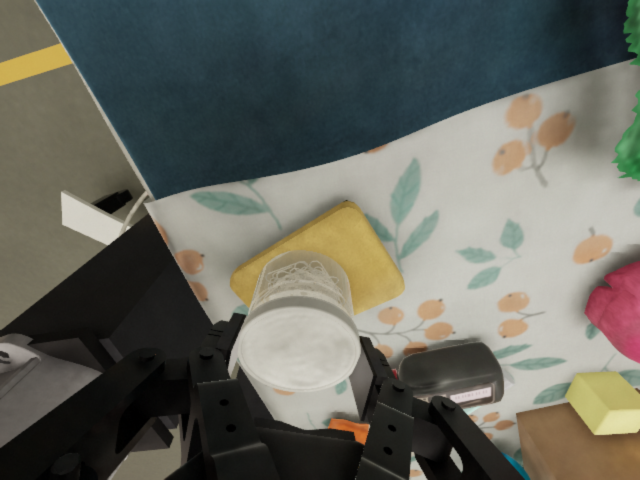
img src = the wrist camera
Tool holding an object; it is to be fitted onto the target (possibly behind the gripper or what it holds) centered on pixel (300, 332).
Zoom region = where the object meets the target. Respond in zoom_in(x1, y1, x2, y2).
zoom_in(170, 200, 390, 420)
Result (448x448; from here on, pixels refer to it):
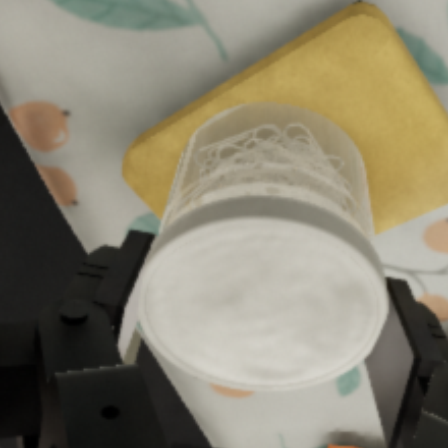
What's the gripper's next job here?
It's lined up and straight, so guide it straight on.
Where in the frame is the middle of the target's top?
[265, 269]
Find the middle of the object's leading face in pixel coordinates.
[264, 288]
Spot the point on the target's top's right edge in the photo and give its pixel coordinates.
[374, 276]
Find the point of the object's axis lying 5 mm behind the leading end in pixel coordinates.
[263, 305]
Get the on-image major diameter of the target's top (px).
218
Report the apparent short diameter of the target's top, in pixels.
156
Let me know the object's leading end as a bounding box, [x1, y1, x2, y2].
[142, 195, 385, 365]
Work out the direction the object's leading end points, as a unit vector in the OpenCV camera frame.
[0.01, -0.49, 0.87]
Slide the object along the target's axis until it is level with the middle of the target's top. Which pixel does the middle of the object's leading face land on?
[266, 268]
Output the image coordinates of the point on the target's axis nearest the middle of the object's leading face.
[263, 289]
